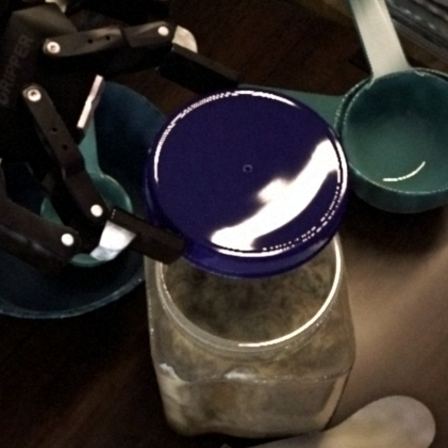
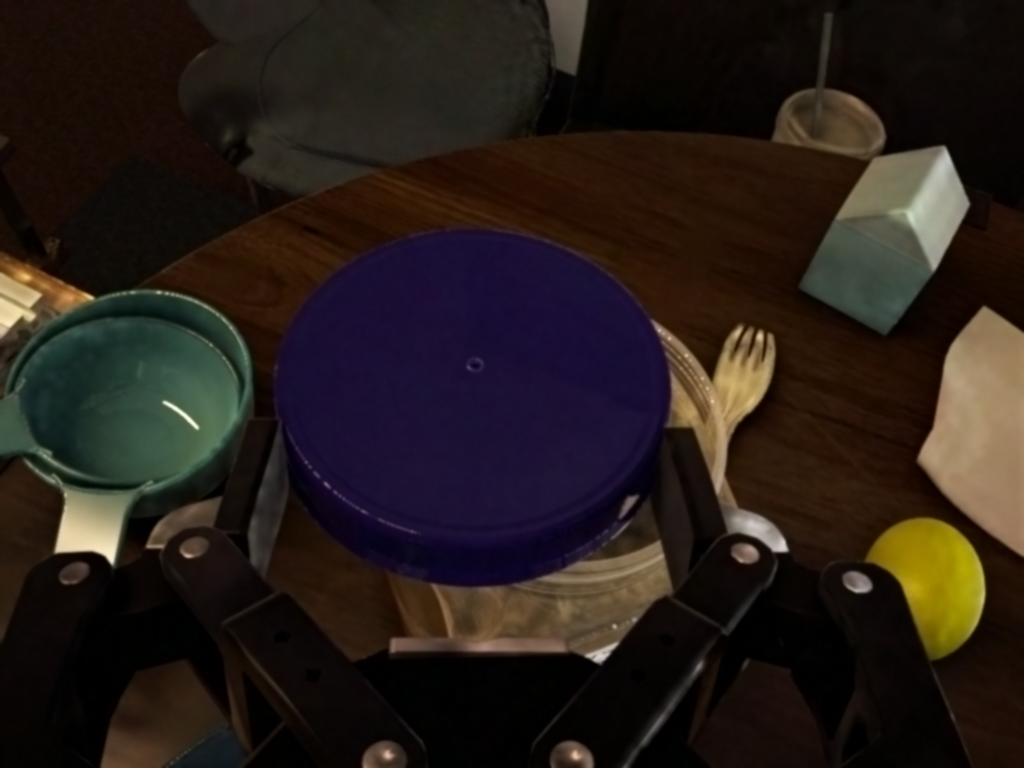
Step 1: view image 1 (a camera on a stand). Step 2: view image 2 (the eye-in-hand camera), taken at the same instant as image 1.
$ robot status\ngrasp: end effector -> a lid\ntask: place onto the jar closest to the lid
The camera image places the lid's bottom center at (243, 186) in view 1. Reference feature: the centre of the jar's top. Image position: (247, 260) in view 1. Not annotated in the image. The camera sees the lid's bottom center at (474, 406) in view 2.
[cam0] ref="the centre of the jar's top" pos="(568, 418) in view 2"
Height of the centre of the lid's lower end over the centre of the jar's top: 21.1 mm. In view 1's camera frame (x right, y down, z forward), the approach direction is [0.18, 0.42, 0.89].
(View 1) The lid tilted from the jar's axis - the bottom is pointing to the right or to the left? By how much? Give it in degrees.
Left, 5 deg

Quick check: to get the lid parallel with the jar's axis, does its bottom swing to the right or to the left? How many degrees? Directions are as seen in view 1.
Right, 5 deg
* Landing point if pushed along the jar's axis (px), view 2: (470, 446)

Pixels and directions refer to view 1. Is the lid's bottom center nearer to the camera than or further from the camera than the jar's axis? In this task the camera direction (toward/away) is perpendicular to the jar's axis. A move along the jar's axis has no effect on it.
Further
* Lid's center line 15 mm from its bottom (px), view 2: (475, 369)
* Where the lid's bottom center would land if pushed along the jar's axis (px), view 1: (242, 207)
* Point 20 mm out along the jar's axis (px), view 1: (248, 241)
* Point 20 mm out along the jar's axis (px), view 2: (579, 380)
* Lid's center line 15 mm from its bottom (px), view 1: (247, 170)
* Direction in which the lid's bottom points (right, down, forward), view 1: [0.09, 0.42, 0.90]
